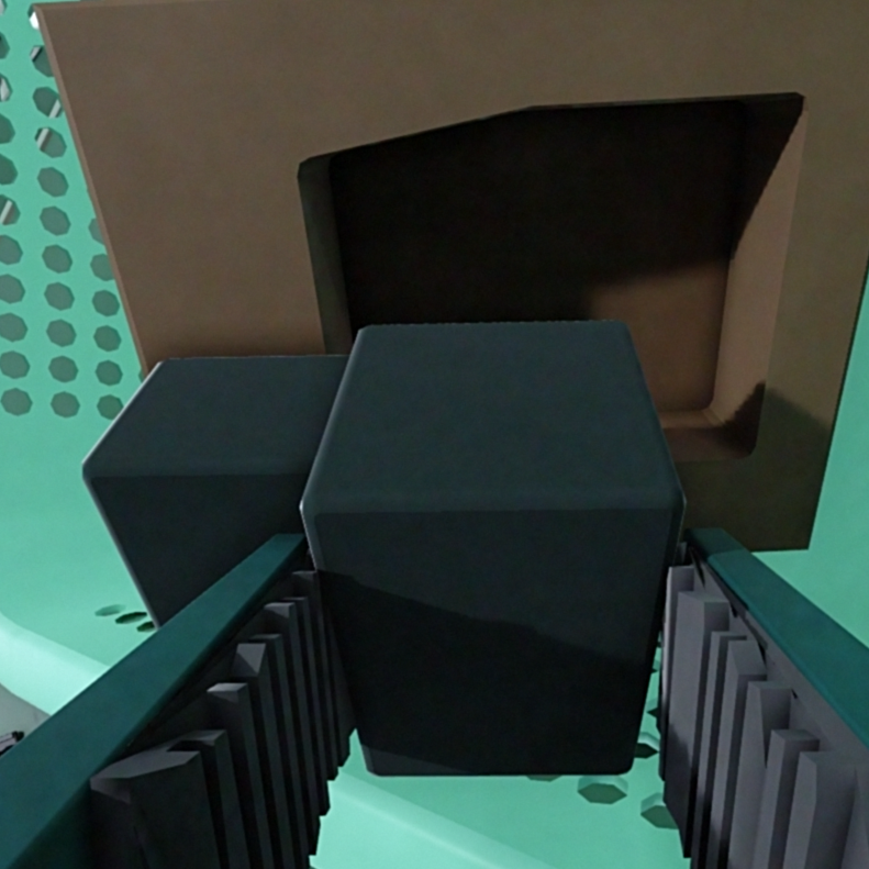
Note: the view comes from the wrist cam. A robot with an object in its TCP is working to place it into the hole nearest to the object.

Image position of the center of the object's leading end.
(405, 469)
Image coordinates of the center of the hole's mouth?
(549, 309)
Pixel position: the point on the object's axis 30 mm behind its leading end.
(381, 615)
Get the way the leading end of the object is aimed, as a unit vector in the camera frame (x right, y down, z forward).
[0.01, -0.67, 0.75]
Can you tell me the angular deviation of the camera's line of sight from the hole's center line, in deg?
13°
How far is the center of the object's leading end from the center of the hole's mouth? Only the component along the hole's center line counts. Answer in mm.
Can't tell exactly when looking along the axis: probably 3 to 15 mm. A look from the side would help.
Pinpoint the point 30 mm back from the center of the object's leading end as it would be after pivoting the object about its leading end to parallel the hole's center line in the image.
(383, 577)
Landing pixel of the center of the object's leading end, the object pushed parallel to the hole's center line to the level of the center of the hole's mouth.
(408, 456)
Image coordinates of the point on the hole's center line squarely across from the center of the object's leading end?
(552, 317)
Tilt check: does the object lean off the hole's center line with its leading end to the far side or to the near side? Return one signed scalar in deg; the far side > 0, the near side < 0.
-11
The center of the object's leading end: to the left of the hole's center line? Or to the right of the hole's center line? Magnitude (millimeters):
Left, 21 mm
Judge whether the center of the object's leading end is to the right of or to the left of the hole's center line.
Left
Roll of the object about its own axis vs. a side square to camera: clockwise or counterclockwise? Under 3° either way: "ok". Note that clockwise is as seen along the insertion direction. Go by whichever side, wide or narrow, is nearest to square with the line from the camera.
Counterclockwise
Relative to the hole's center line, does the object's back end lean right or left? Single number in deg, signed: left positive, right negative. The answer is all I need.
1
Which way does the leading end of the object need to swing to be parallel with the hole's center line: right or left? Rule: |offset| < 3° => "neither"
neither
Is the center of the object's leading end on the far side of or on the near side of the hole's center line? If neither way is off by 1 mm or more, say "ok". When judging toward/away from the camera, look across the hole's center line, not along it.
Far side
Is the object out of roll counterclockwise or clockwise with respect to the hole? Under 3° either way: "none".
none
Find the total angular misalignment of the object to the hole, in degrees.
11°
